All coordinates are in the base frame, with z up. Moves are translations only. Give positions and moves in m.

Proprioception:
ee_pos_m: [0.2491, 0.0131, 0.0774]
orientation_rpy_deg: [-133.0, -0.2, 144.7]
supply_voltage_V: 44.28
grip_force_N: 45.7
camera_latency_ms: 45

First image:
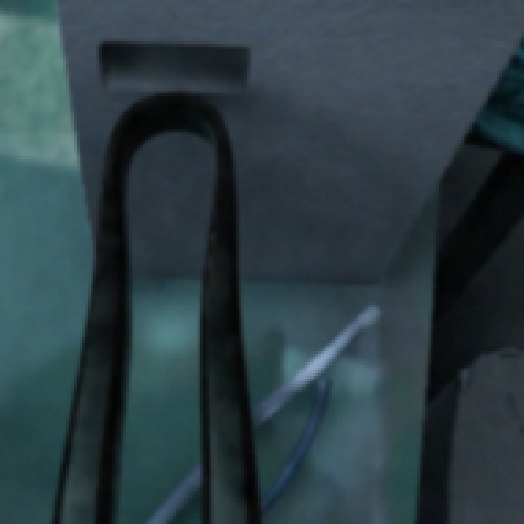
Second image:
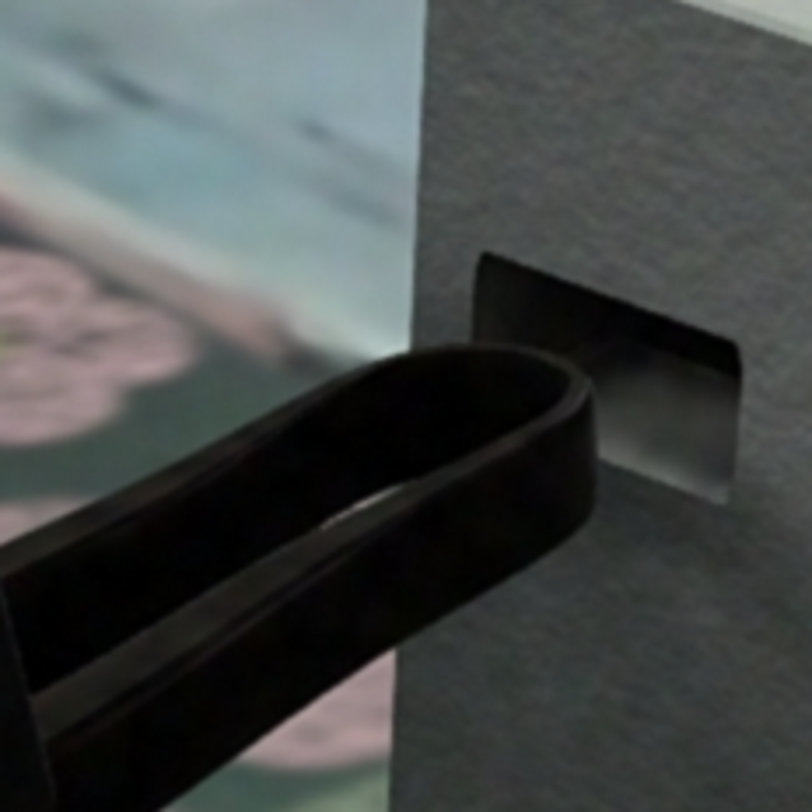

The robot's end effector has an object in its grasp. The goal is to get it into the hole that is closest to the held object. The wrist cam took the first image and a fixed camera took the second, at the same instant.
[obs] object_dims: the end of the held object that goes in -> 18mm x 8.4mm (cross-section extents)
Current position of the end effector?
[0.2491, 0.0131, 0.0774]

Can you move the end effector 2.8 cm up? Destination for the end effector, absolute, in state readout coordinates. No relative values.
[0.2491, 0.0131, 0.1054]
